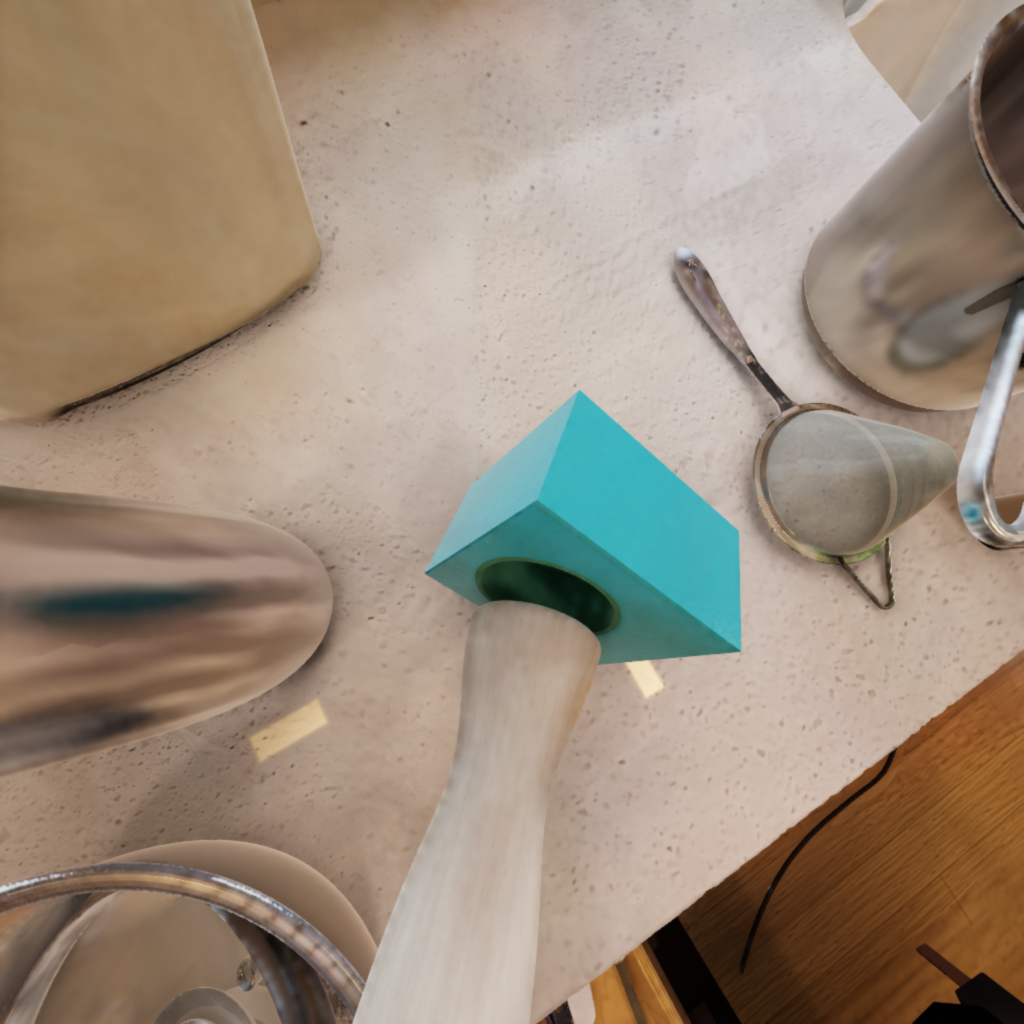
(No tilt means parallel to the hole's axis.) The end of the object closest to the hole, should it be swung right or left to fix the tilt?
It should be swung right.
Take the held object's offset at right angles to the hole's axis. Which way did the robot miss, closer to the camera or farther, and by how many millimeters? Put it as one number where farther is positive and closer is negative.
+8 mm
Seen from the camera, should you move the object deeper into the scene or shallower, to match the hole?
Shallower
